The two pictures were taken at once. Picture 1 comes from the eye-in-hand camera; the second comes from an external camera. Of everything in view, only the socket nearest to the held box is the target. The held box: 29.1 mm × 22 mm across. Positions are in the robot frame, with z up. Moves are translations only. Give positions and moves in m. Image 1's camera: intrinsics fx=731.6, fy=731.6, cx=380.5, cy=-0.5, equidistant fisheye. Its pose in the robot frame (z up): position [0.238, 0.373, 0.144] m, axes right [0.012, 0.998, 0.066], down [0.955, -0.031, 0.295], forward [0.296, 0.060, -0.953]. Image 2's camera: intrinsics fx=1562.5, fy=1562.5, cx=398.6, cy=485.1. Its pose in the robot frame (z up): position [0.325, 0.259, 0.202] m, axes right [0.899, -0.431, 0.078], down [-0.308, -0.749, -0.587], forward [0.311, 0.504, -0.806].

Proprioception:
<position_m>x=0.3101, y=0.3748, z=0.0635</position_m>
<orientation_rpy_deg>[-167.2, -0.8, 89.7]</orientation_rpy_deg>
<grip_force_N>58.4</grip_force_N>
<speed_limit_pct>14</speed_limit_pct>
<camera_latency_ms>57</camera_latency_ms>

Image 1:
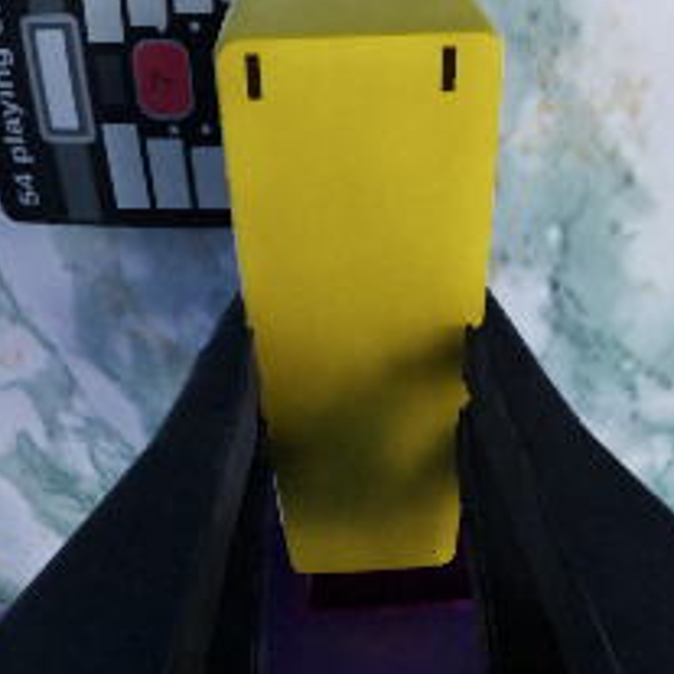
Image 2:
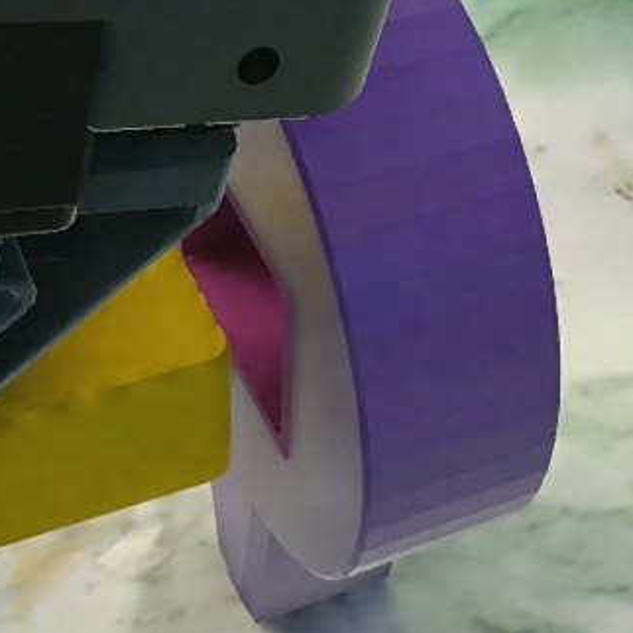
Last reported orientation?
[-167.2, -0.8, 89.7]

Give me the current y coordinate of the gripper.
0.3748
